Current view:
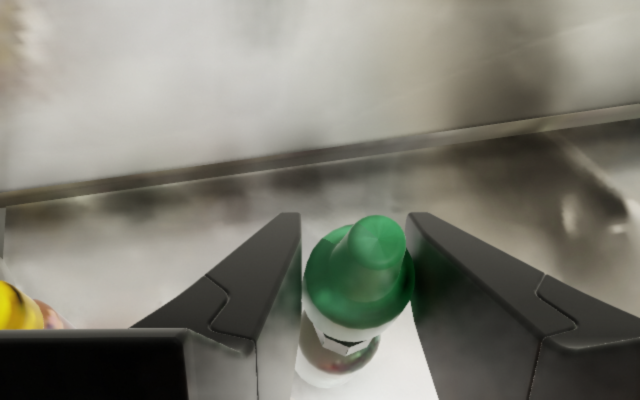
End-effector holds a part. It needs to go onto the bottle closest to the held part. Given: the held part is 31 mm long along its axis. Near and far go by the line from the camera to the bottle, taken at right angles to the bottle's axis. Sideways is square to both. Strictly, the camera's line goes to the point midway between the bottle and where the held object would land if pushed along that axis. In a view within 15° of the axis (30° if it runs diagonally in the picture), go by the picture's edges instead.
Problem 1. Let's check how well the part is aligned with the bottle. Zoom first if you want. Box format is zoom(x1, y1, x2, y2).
zoom(230, 190, 440, 400)
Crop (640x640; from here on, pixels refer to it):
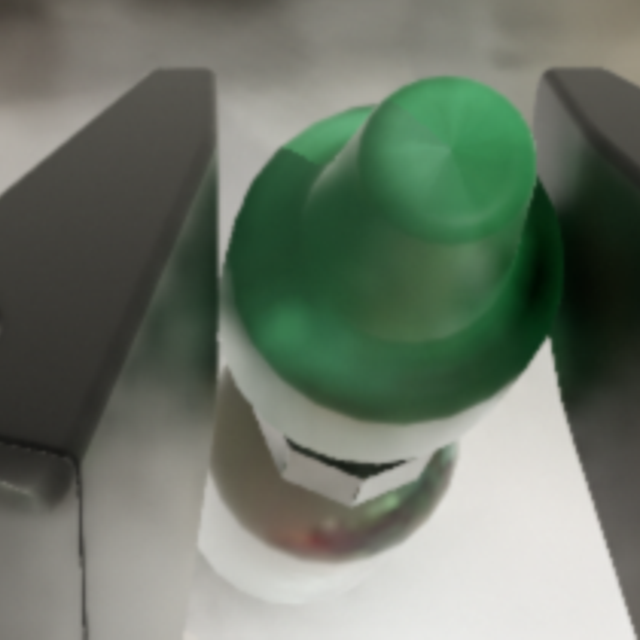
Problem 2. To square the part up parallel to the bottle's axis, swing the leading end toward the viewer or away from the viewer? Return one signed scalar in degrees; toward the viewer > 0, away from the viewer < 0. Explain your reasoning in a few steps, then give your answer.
If it were straight, the part would be seen about 18° from end-on
It's seen about 16° from end-on
Its rear end leans 18 - 16 = 2° toward the viewer, so its leading end points away from the viewer
So: 2
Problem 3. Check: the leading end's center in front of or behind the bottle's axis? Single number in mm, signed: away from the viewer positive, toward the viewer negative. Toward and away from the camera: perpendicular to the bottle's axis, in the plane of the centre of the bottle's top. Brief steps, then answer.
Leading end at (371, 311), bottle at (359, 376)
Gap along the axis ≈ 25.0 mm
Pushed straight on, it lands at (338, 403)
Its miss has a component of 33.5 px toward the viewer
Scale that way ≈ 12.44 px/mm
Offset = 33.5 / 12.44 = 2.7 mm
So: -2.7
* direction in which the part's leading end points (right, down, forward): [-0.03, 0.42, 0.91]
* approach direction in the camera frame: [-0.05, 0.44, 0.90]
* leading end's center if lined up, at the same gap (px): (397, 278)
